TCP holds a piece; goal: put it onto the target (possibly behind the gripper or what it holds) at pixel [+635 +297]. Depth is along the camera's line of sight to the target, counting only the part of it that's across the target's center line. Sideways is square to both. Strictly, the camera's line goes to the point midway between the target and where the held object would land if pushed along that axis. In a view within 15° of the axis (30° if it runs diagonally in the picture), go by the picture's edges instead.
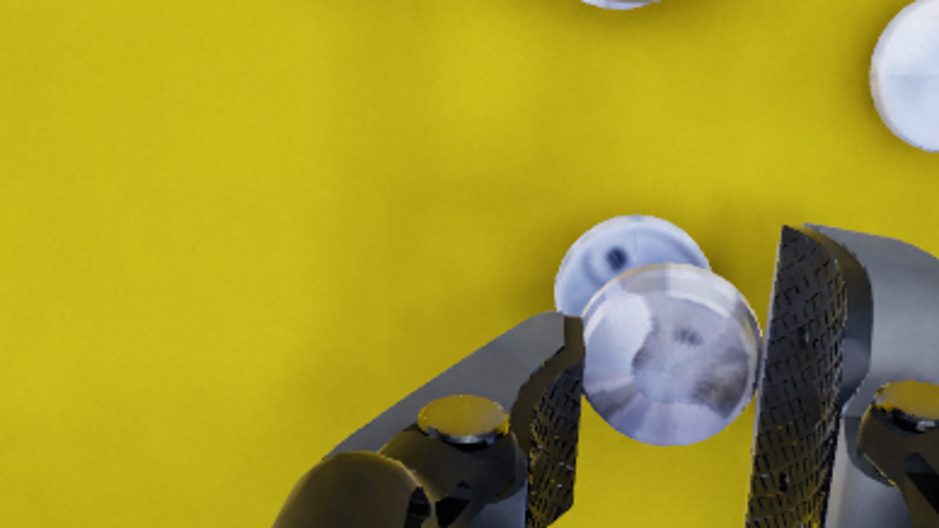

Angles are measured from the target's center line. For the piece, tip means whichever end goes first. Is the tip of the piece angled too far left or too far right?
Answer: Too far right

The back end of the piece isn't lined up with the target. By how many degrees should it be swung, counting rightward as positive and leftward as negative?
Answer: +10.2°
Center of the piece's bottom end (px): [668, 348]
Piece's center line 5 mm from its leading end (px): [668, 365]
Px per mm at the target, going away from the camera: 5.9
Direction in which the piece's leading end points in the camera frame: [0.03, -0.31, 0.95]
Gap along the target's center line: 25.8 mm
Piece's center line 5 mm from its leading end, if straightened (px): [674, 361]
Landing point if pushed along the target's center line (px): [643, 291]
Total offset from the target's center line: 1.5 mm
